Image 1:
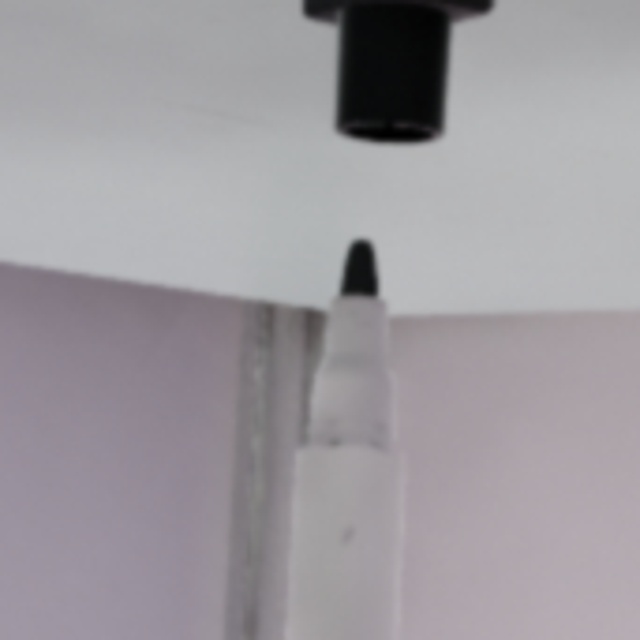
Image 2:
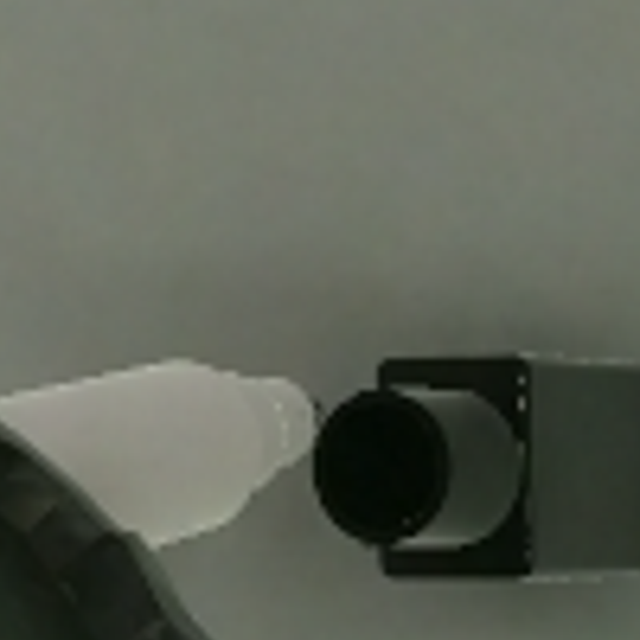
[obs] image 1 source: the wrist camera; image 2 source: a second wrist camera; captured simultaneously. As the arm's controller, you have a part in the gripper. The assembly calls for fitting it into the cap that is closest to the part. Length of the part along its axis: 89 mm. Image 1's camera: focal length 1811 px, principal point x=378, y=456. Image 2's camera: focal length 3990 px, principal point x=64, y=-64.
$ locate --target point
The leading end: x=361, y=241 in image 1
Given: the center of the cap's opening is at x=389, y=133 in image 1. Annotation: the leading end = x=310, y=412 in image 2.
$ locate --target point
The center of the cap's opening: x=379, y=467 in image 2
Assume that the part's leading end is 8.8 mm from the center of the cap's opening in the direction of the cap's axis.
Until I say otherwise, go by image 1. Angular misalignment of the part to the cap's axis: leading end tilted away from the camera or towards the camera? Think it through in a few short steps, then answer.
If it were straight, the part would be seen about 83° from end-on
It's seen about 74° from end-on
Its back end leans 83 - 74 = 9° towards the camera, so its leading end points away from the camera
Answer: away
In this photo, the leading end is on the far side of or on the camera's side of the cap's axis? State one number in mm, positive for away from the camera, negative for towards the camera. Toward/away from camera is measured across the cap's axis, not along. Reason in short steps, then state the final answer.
Image 1: leading end at x=361, y=241, cap at x=389, y=133
Image 2: leading end at x=310, y=412, cap at x=379, y=467
Let g be the gap along the axis, d the offset away from image 1's camera, and s the offset to the right in image 1
s ≈ -1.9 mm
In image 1 it looks 9.1 mm out along the axis: 0.98 g + 0.19 d = 9.1
In image 2 it looks -3.1 mm across the axis (down is positive): -0.79 d + 0.62 s = -3.1
Solving: g = 8.8 mm, d = 2.4 mm
Answer: 2.4
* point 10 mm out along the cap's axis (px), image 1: x=383, y=253
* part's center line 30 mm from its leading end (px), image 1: x=343, y=595
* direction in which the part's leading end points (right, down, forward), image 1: [0.05, -0.99, 0.16]
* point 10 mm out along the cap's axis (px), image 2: x=302, y=466
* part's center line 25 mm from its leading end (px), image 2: x=131, y=460
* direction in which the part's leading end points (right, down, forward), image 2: [0.43, 0.01, 0.90]
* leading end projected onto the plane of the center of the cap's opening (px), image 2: x=378, y=414
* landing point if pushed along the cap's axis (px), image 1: x=367, y=137
